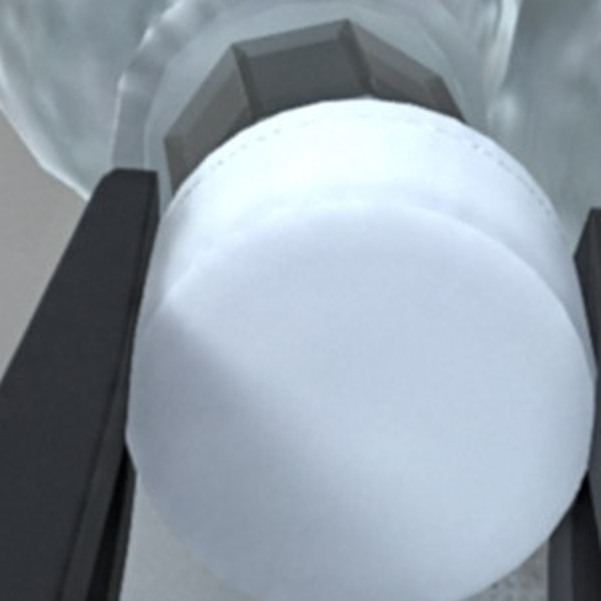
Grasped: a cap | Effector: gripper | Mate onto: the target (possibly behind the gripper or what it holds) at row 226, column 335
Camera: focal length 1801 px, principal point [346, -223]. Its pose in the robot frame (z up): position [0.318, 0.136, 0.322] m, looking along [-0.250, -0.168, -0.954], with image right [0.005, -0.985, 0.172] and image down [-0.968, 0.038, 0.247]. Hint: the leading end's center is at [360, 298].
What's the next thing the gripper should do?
Swing the cap's back end 9° right and 5° away from the camera, pivoting on its leading end. Then push it straight on.
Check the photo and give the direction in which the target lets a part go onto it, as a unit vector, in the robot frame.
[0.00, 0.00, -1.00]
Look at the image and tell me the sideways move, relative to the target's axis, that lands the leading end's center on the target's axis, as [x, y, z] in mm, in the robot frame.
[0.6, 0.2, 0.0]
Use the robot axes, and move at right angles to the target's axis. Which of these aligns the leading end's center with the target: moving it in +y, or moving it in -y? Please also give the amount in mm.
0 mm
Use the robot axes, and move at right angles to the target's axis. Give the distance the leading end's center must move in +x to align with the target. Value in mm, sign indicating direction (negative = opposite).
1
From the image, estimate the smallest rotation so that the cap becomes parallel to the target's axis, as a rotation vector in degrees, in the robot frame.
[10, -2, 0]
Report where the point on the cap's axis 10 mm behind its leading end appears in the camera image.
[360, 381]
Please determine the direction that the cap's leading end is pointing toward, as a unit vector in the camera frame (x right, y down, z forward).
[0.01, -0.21, 0.98]
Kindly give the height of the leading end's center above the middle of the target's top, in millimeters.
9 mm
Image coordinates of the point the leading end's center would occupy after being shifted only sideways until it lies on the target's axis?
[358, 291]
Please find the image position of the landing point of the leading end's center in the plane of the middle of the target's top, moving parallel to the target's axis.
[338, 233]
